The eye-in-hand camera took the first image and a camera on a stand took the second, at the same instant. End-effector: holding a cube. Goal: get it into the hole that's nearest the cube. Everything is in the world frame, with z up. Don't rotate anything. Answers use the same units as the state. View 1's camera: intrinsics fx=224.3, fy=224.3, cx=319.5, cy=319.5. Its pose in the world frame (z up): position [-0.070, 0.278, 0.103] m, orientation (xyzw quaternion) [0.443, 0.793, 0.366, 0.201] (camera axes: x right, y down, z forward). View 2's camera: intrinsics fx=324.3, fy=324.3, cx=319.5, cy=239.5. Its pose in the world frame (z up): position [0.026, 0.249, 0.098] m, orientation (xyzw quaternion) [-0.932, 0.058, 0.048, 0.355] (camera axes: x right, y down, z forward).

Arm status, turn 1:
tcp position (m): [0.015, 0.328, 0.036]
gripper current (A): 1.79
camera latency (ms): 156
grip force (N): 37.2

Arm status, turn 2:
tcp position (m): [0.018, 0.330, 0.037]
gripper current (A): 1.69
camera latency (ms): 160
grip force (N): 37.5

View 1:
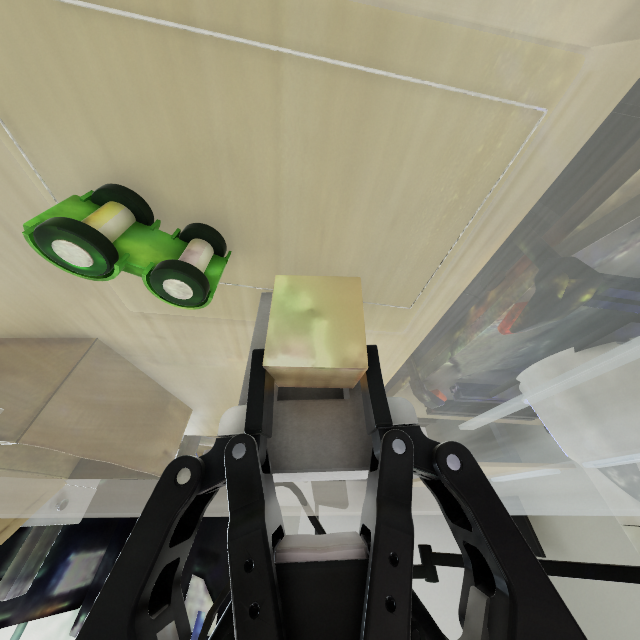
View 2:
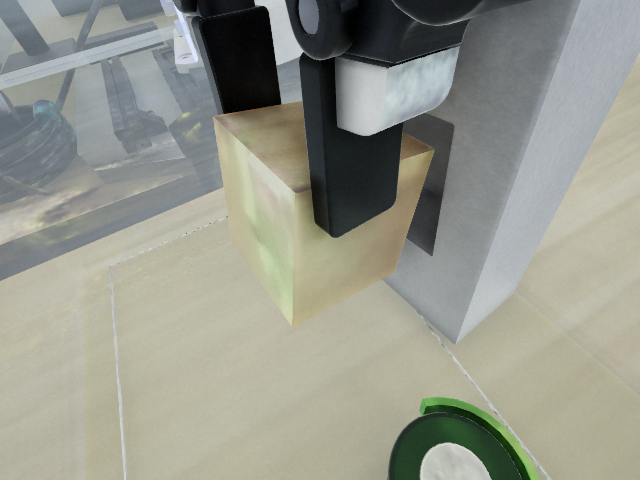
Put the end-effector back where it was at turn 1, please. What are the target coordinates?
[0.015, 0.328, 0.036]

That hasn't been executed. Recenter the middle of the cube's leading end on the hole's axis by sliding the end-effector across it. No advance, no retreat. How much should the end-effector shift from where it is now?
[0.002, -0.004, 0.006]

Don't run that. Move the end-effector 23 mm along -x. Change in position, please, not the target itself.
[-0.023, 0.000, 0.000]

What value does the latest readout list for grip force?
37.5 N
